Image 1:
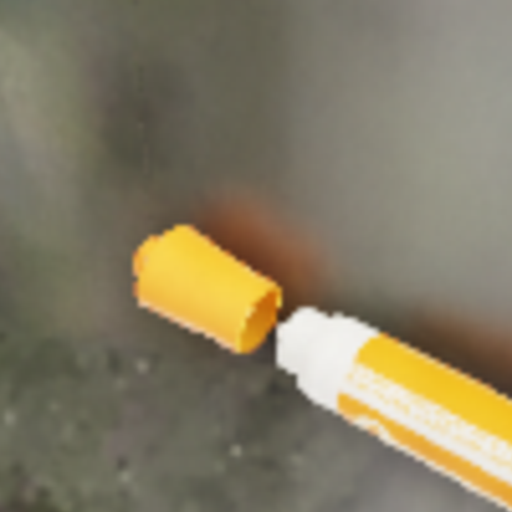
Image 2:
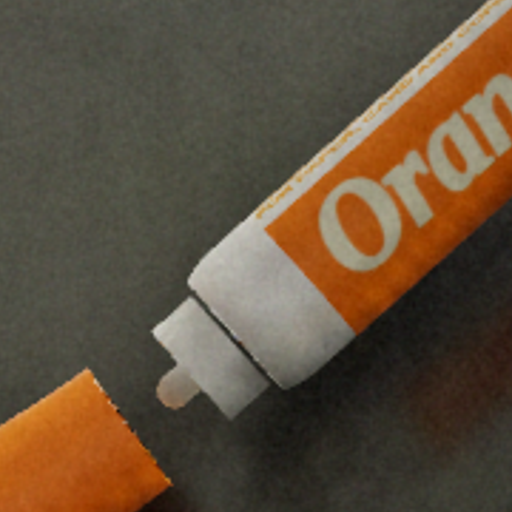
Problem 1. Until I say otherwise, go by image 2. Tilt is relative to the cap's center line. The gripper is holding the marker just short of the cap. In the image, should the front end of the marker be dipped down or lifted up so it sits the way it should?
up
